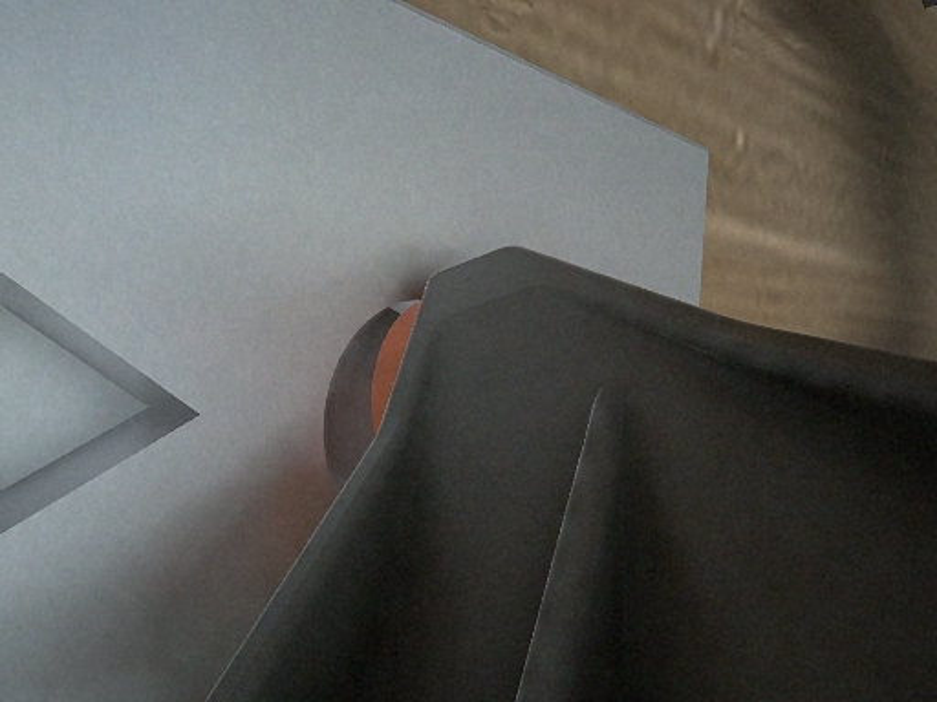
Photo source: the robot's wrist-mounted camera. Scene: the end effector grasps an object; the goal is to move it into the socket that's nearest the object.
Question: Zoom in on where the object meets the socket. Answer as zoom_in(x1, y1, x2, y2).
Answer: zoom_in(290, 122, 870, 702)
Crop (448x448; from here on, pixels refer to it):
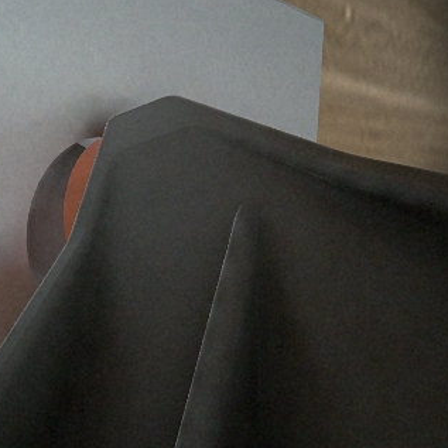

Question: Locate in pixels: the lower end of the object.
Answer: [118, 214]

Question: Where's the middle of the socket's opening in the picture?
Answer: [98, 229]

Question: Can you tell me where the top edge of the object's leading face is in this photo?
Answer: [123, 134]

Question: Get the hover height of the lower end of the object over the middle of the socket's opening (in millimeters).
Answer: 3 mm

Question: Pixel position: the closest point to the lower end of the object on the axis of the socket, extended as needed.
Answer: [110, 231]

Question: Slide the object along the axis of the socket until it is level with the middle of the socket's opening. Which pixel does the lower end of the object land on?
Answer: [106, 213]

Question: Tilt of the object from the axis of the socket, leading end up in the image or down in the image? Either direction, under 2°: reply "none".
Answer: Down

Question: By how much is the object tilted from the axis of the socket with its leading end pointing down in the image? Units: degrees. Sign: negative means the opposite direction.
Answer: 3.6

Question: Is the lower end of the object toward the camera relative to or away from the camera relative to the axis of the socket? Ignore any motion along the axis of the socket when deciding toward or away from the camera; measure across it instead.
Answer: Away

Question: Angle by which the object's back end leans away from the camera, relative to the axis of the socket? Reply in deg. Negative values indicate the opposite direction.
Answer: 4.7

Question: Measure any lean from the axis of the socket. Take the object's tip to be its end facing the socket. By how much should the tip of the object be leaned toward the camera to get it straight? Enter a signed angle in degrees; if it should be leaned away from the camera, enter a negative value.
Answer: -4.7°
